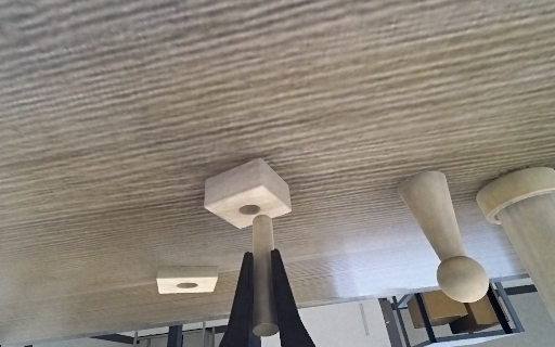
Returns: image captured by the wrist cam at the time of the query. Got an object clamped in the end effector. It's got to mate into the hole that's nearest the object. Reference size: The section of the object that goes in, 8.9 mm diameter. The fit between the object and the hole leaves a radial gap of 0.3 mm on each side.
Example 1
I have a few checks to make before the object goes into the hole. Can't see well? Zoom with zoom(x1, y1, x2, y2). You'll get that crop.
zoom(210, 180, 330, 300)
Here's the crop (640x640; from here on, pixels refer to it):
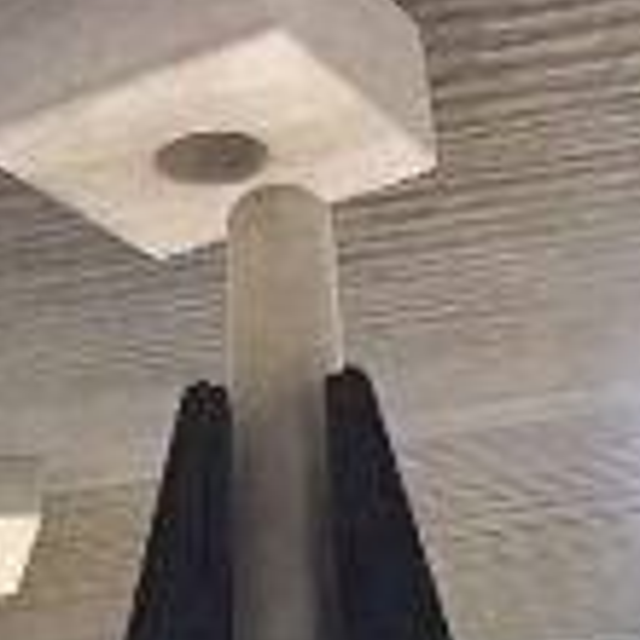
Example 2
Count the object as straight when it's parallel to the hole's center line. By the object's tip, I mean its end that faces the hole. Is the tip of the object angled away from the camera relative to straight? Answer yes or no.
yes
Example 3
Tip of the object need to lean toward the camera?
Yes
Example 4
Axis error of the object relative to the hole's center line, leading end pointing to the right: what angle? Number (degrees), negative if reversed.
1
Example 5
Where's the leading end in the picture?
(278, 217)
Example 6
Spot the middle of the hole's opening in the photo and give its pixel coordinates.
(212, 162)
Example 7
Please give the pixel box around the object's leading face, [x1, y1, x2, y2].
[226, 179, 331, 252]
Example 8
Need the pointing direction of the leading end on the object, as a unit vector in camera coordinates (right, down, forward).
[-0.07, -0.60, 0.79]
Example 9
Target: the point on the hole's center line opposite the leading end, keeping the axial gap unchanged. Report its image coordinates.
(215, 219)
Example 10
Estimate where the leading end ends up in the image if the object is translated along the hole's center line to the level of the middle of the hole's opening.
(274, 160)
